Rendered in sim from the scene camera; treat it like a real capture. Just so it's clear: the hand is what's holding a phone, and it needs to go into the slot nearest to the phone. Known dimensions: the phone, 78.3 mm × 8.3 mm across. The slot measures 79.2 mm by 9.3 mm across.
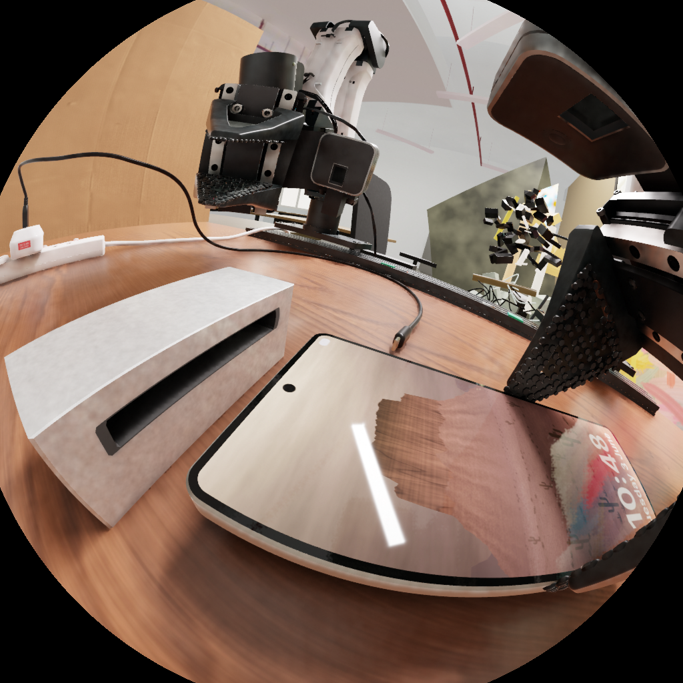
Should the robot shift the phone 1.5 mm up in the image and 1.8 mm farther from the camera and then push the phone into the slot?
No. That move goes the wrong way. Shift the phone 1.5 mm up in the image and 1.8 mm closer to the camera. Then guide it straight in.
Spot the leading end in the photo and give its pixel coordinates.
(267, 390)
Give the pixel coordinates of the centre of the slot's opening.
(213, 359)
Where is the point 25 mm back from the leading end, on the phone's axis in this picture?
(350, 422)
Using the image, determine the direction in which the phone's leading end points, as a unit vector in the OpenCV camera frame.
[-0.94, -0.31, 0.16]
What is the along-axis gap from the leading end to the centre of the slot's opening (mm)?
20.4
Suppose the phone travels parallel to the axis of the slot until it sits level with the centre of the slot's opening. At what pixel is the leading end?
(214, 365)
